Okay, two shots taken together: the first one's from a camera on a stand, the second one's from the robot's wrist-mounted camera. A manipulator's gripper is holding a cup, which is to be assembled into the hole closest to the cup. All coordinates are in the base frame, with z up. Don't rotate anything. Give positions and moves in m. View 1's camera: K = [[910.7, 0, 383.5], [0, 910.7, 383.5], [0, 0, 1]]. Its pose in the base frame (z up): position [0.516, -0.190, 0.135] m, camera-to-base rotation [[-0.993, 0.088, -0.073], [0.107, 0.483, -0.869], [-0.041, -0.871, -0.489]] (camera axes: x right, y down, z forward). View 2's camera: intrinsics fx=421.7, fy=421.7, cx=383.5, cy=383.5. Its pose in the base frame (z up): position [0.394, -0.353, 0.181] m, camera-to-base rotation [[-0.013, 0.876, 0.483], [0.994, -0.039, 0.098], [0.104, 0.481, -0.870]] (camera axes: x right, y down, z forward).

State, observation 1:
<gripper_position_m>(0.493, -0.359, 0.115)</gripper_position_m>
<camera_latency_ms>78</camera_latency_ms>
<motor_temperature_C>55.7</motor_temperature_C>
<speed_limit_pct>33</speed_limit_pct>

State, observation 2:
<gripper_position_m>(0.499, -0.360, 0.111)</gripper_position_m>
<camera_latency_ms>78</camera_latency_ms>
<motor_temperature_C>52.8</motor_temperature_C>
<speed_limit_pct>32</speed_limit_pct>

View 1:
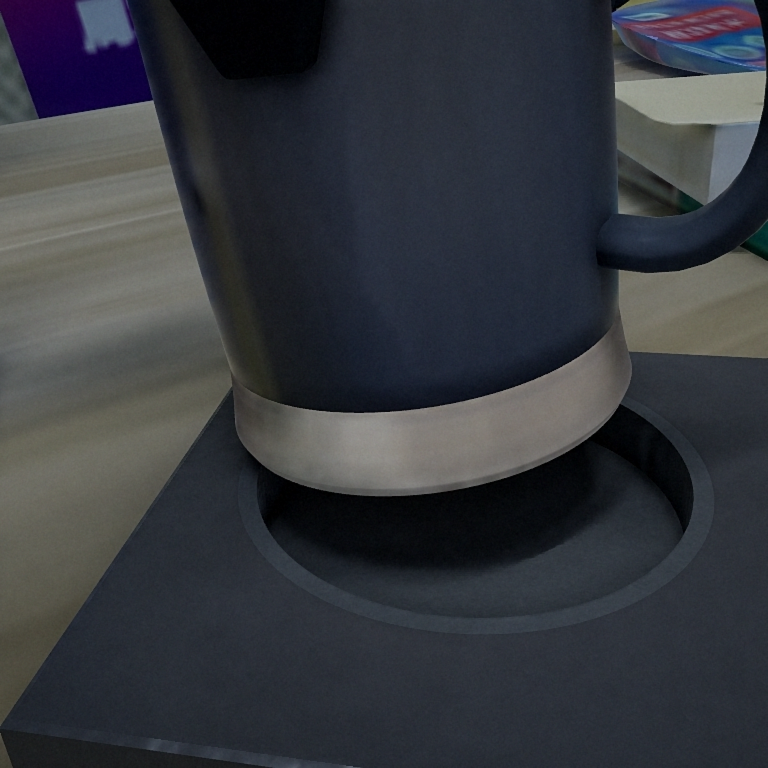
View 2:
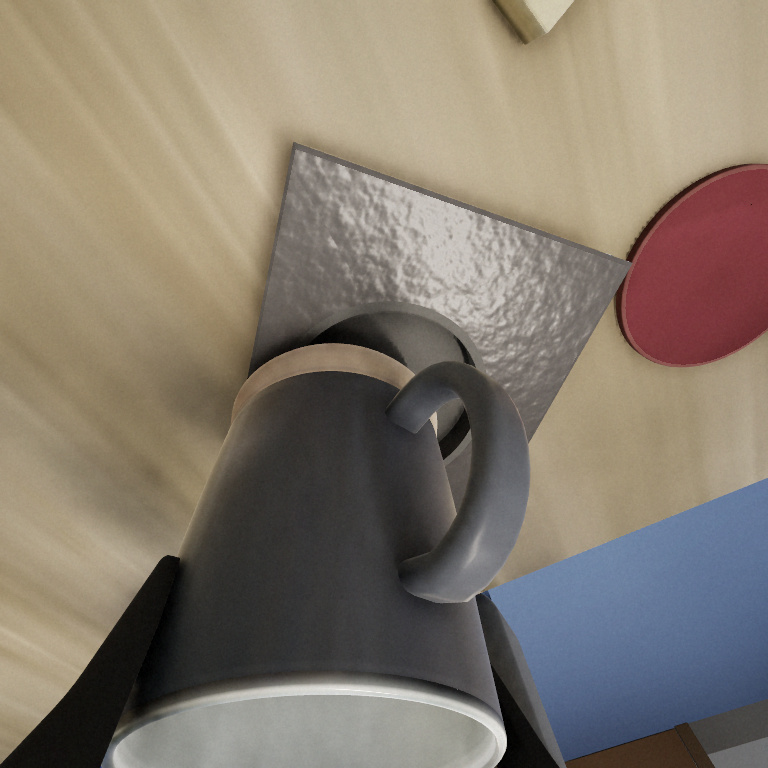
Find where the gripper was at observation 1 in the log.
(0.493, -0.359, 0.115)
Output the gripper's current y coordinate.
-0.360
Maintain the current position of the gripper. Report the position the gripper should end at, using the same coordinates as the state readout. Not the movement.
(0.499, -0.360, 0.111)
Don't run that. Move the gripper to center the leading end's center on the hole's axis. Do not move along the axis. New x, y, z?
(0.494, -0.340, 0.111)
